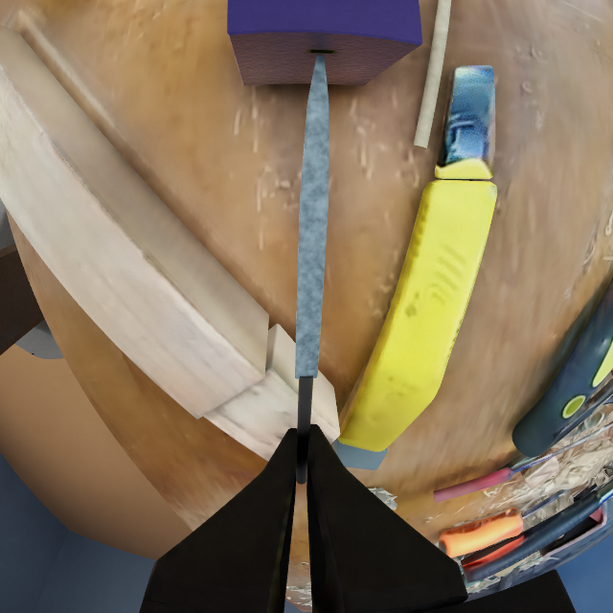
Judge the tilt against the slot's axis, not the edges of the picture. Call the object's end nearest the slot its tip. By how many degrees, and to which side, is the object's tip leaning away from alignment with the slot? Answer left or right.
3 degrees, right
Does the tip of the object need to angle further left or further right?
Further left
